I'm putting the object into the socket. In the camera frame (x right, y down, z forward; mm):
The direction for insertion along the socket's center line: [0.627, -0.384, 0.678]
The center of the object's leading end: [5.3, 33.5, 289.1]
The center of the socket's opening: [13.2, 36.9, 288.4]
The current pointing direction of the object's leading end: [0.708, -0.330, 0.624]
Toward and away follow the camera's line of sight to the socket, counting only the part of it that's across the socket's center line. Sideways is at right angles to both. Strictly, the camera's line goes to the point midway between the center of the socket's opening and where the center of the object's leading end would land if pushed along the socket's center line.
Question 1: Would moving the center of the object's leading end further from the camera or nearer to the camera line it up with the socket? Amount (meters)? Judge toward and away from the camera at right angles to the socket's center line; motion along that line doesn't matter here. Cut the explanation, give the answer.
0.003 m nearer
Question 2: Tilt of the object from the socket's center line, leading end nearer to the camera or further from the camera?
nearer
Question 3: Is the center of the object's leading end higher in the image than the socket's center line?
yes
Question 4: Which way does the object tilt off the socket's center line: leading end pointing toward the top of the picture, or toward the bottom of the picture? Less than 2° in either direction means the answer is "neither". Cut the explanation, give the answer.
down
